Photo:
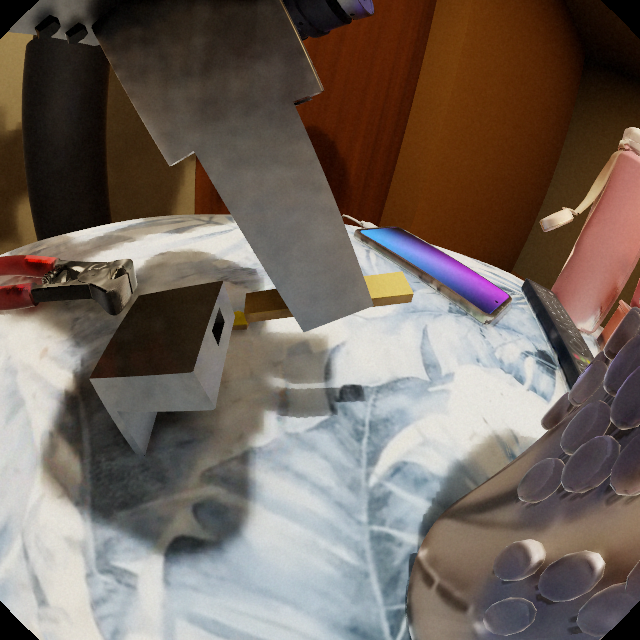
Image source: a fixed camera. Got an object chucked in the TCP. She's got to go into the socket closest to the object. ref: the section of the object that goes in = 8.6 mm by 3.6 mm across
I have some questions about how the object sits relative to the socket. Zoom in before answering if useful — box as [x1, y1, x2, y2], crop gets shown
[190, 260, 290, 360]
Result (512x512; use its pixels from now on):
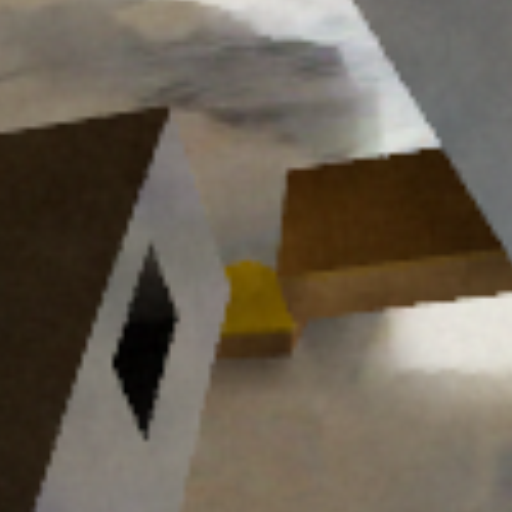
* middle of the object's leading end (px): (285, 245)
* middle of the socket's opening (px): (147, 339)
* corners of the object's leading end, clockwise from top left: (280, 171), (294, 215), (291, 322), (276, 278)
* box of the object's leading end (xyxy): [276, 171, 294, 322]
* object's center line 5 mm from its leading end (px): (376, 232)
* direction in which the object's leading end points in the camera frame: [-0.99, 0.14, -0.07]
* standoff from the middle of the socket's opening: 8.6 mm
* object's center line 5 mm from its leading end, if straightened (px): (375, 233)
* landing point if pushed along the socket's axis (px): (138, 265)
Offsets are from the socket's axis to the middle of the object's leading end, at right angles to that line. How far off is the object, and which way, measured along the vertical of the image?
4.1 mm toward the top
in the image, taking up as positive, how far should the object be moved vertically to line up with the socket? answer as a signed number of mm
-4.1 mm
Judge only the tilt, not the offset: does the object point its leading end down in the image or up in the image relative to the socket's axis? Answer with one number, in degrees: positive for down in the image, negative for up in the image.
1
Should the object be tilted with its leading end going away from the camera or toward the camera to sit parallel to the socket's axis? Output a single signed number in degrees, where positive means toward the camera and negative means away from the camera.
-4
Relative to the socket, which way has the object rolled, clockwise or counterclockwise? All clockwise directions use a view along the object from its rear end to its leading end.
counterclockwise
